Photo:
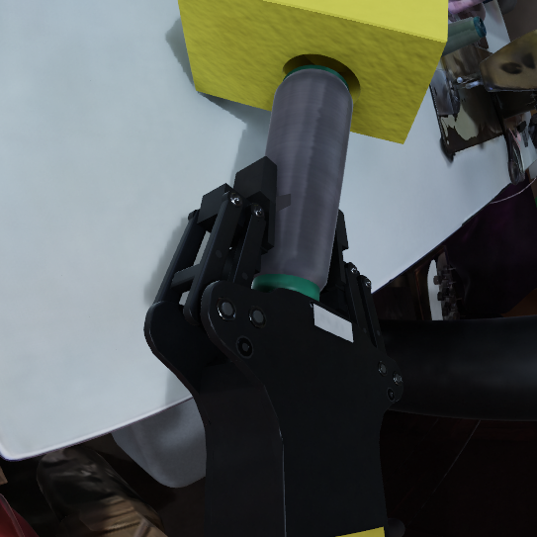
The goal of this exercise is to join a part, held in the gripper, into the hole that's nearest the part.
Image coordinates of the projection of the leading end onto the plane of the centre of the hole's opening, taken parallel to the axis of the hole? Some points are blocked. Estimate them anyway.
[318, 83]
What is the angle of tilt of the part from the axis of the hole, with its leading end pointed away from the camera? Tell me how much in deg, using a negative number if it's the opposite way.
10
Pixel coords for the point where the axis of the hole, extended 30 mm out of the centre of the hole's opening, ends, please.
[304, 130]
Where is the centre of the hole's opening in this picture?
[320, 84]
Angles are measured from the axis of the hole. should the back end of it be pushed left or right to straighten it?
left
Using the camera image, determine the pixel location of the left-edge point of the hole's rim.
[281, 70]
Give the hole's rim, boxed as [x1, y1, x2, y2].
[281, 54, 360, 110]
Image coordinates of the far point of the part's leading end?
[307, 115]
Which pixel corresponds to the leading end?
[315, 92]
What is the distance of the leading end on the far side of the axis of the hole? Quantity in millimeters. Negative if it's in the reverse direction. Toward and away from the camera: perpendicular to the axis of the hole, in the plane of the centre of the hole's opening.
-0.1
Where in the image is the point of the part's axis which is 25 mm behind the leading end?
[309, 128]
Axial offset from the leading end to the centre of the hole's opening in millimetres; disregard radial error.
6.1 mm
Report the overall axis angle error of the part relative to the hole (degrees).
12
